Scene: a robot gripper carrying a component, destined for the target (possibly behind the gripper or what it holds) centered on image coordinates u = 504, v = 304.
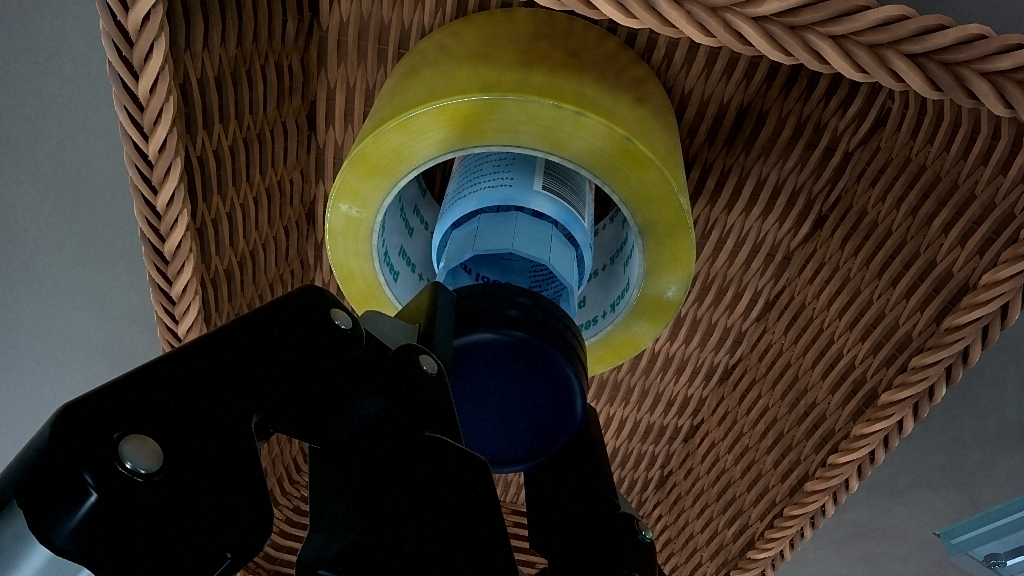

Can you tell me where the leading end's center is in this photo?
(497, 356)
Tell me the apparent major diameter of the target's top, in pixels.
144 px
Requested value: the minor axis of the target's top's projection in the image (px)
105 px
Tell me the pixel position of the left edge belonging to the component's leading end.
(408, 343)
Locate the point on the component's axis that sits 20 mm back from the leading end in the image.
(488, 410)
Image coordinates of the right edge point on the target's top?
(576, 316)
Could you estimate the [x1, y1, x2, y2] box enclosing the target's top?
[432, 248, 575, 354]
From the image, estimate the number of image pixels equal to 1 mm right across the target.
3.7
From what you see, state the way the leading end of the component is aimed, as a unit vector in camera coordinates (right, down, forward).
[0.08, -0.54, 0.84]
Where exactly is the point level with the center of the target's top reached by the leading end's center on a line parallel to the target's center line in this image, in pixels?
(505, 305)
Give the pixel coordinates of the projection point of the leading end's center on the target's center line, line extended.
(496, 356)
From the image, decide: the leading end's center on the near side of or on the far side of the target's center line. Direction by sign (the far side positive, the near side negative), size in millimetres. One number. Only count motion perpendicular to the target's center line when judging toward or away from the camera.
0
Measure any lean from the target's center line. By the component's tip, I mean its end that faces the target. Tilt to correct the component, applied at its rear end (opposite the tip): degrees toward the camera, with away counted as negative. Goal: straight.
-8.7°
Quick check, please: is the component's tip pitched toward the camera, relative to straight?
No
